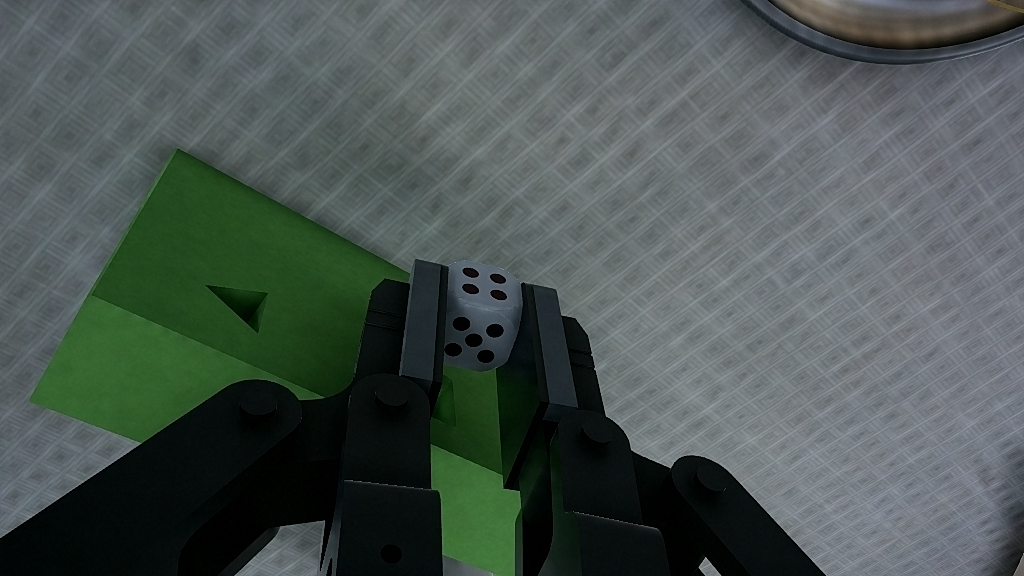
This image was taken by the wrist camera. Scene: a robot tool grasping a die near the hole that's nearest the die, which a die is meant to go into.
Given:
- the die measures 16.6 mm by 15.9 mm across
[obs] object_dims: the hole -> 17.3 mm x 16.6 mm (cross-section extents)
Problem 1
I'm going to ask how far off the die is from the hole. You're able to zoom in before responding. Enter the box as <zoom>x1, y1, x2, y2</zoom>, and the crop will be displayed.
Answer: <zoom>320, 220, 590, 490</zoom>
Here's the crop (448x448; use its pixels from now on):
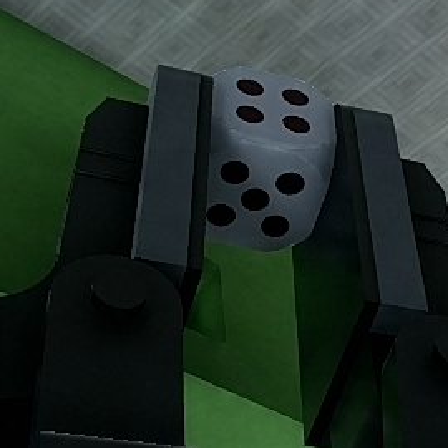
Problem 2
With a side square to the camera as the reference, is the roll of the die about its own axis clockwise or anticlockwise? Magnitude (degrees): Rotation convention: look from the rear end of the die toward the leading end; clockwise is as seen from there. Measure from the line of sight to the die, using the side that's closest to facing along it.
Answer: anticlockwise, 11 degrees
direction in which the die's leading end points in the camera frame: [-0.28, 0.79, 0.54]
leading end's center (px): [238, 209]
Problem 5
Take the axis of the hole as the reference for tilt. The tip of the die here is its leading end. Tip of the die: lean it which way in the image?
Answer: Left
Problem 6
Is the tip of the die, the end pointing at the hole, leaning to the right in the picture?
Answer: Yes
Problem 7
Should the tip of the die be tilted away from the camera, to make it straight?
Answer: No
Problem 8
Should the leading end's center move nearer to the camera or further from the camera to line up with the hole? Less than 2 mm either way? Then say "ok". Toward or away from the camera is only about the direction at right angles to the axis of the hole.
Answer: further
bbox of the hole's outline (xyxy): [114, 213, 226, 345]
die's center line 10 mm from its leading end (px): [258, 148]
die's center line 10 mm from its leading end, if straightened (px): [285, 155]
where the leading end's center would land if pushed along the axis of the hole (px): [166, 294]
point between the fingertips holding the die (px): [255, 182]
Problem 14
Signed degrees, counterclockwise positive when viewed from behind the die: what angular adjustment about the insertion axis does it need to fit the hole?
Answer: +4
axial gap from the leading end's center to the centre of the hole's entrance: 17 mm
